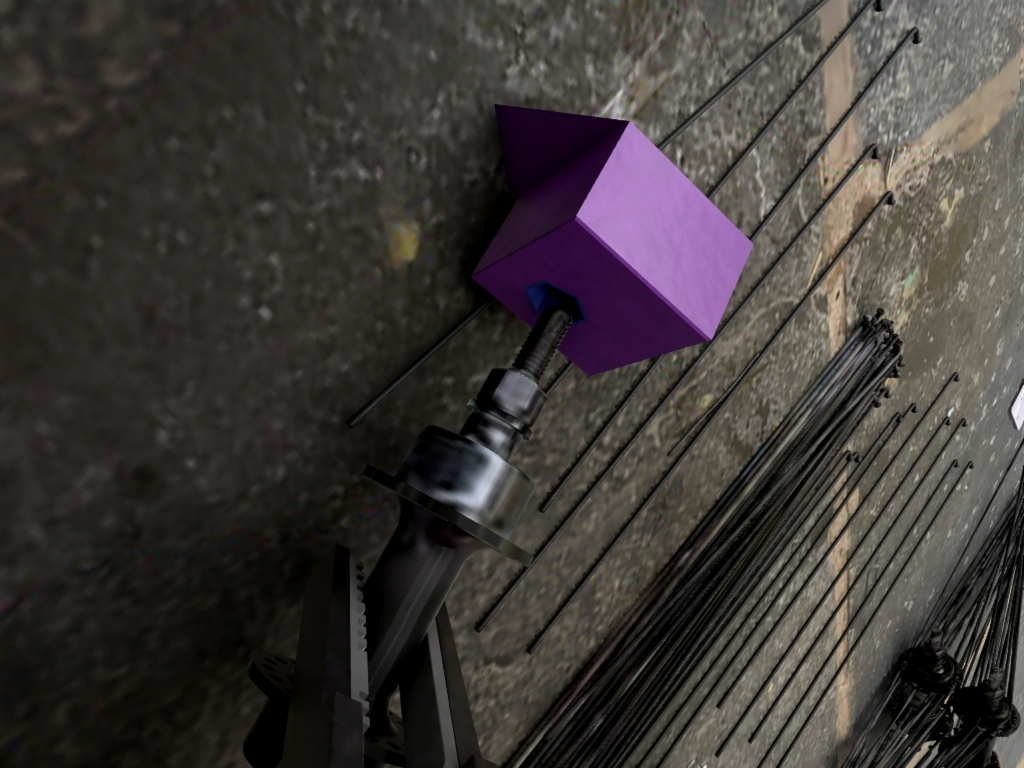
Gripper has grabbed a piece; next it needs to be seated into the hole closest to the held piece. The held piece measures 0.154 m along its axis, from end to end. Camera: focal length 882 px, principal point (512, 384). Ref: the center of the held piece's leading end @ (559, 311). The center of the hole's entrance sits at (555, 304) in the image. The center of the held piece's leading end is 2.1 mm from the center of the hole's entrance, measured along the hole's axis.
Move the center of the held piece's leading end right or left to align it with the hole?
left

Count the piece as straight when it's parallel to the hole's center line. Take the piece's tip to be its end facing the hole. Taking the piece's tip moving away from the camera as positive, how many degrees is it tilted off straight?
-15°

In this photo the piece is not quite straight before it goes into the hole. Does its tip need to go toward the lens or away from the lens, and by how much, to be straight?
Away from the lens, 15°

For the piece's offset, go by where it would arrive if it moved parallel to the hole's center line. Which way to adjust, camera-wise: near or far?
Far.
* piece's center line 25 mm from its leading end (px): (508, 403)
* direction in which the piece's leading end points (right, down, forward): [0.48, -0.86, 0.19]
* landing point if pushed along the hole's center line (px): (563, 304)
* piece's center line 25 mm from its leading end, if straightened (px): (513, 396)
